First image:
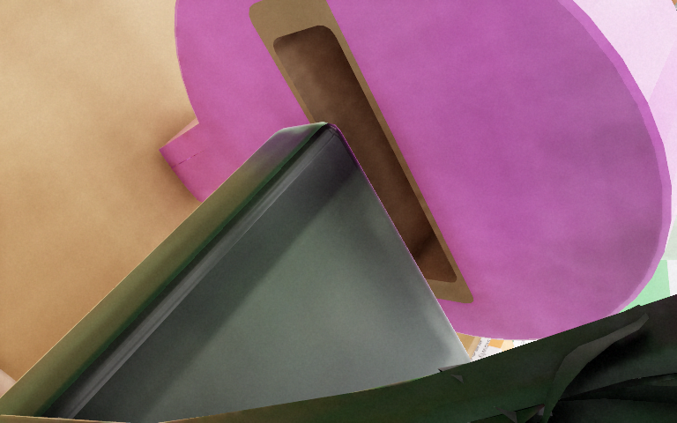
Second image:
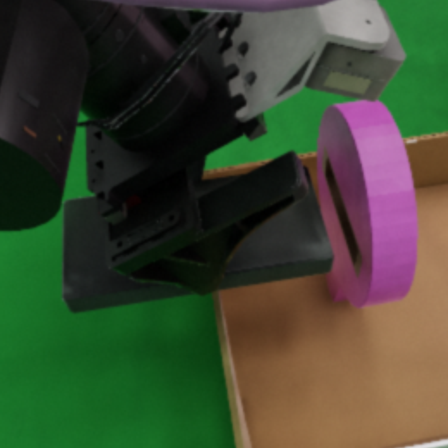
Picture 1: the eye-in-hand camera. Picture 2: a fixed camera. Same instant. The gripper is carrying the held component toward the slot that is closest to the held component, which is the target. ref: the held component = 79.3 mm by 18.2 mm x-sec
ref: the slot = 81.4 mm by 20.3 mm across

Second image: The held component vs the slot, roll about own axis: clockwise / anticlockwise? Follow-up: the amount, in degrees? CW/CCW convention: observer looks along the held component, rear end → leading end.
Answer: anticlockwise, 2°

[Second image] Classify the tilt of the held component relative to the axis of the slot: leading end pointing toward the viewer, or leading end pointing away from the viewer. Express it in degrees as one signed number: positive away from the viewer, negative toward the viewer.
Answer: 0

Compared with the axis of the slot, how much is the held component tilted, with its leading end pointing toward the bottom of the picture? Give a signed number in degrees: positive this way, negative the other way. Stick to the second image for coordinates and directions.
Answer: 1

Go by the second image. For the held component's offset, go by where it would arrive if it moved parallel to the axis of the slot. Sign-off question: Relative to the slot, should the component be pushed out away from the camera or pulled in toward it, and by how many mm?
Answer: Out away from the camera, 15.0 mm

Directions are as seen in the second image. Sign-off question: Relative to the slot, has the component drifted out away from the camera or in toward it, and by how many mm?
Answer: In toward the camera, 15.0 mm

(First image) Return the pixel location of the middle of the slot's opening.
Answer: (373, 173)

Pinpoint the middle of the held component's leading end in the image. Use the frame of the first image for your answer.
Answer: (388, 254)

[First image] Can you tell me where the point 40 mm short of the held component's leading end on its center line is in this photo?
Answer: (290, 393)

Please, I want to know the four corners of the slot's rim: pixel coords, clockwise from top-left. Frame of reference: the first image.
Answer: (268, 40), (328, 22), (460, 284), (403, 275)

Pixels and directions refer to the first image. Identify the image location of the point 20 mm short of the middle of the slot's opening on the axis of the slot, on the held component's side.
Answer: (331, 225)

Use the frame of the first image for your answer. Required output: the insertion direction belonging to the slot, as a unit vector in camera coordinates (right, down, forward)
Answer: [0.54, -0.67, 0.51]

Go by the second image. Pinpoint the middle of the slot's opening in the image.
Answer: (340, 209)

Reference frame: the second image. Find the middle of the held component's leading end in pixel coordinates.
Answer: (320, 216)

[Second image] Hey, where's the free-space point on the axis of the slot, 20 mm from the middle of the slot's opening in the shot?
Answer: (311, 214)

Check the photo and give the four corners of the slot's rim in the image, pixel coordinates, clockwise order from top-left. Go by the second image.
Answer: (327, 154), (358, 249), (354, 267), (324, 174)

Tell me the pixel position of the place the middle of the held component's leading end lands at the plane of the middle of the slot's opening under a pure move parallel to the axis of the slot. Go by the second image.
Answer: (346, 212)

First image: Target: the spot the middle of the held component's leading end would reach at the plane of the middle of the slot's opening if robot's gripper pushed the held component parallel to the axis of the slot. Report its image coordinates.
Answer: (422, 206)

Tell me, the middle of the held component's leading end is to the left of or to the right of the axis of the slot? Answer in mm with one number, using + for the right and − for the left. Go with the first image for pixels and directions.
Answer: 15.2

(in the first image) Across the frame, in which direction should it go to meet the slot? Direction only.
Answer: left
